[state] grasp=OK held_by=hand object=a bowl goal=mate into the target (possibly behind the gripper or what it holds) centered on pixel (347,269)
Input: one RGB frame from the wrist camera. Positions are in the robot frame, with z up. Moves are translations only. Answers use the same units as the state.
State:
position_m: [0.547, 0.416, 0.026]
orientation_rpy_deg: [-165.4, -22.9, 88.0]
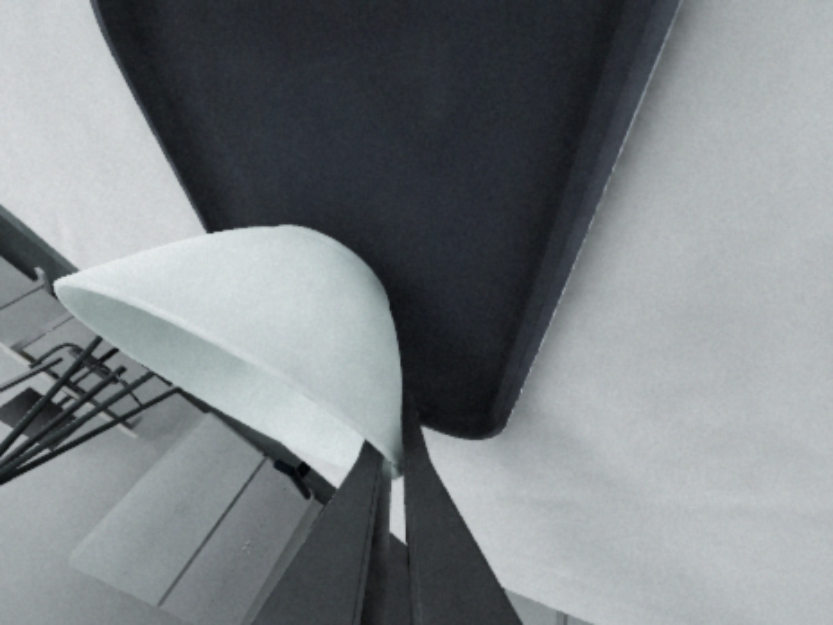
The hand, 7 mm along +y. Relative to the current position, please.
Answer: [0.000, 0.007, 0.000]
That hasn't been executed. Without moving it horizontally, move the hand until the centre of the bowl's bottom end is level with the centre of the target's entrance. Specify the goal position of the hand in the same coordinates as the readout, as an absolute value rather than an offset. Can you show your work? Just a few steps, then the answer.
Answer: Now at [0.547, 0.416, 0.026]
Move by [0.000, 0.000, -0.007]
x: 0.547 + 0.000 = 0.547
y: 0.416 + 0.000 = 0.416
z: 0.026 - 0.007 = 0.019
So: [0.547, 0.416, 0.019]
